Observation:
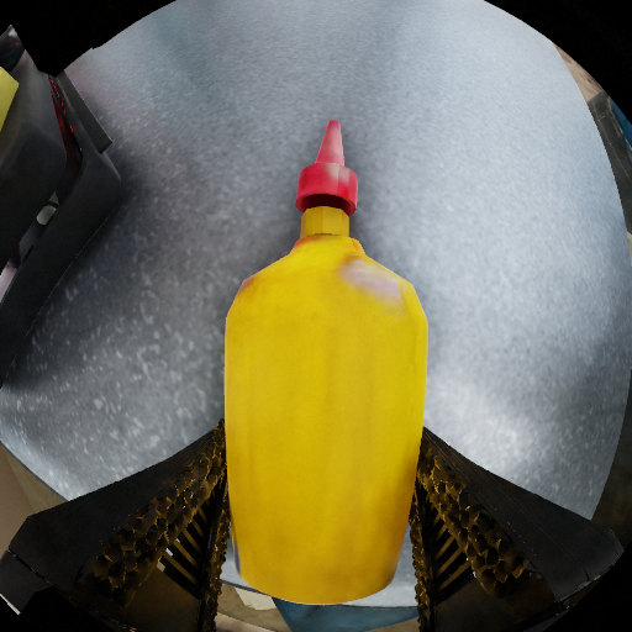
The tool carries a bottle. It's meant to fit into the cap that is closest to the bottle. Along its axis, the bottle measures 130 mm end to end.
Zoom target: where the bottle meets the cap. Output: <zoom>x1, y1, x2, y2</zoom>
<zoom>240, 130, 470, 360</zoom>
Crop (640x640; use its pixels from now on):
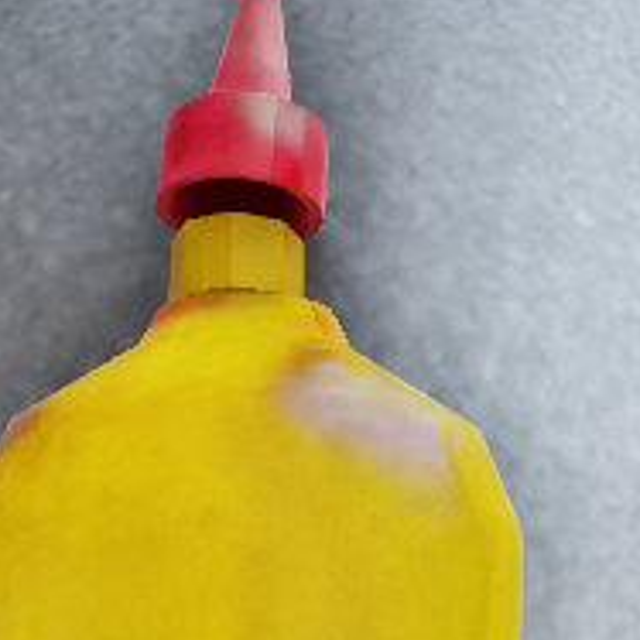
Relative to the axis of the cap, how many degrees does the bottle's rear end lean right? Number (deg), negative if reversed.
4
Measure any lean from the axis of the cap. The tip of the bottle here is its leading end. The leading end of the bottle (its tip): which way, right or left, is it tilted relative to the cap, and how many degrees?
Left, 4°
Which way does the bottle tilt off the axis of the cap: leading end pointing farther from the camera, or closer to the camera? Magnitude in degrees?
Farther, 1°
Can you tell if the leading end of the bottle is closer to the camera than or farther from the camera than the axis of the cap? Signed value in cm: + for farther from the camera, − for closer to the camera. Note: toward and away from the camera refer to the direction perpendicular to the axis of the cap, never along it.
0.21
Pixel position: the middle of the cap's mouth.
(239, 212)
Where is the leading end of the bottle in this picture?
(237, 241)
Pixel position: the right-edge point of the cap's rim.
(311, 222)
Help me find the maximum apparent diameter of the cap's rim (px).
144 px
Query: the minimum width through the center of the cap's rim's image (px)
65 px
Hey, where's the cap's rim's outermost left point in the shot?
(166, 205)
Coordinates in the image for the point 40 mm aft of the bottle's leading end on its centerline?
(225, 586)
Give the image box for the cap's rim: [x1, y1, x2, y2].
[167, 176, 310, 243]
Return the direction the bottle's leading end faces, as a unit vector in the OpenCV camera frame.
[0.04, -0.99, 0.12]
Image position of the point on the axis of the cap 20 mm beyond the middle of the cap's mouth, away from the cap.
(220, 374)
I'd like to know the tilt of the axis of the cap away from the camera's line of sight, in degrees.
63°
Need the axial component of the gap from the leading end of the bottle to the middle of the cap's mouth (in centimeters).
0.28 cm
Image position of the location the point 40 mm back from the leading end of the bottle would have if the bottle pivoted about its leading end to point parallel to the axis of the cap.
(197, 584)
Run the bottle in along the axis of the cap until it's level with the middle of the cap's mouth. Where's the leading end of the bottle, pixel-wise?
(239, 221)
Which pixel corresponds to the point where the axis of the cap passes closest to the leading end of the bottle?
(236, 233)
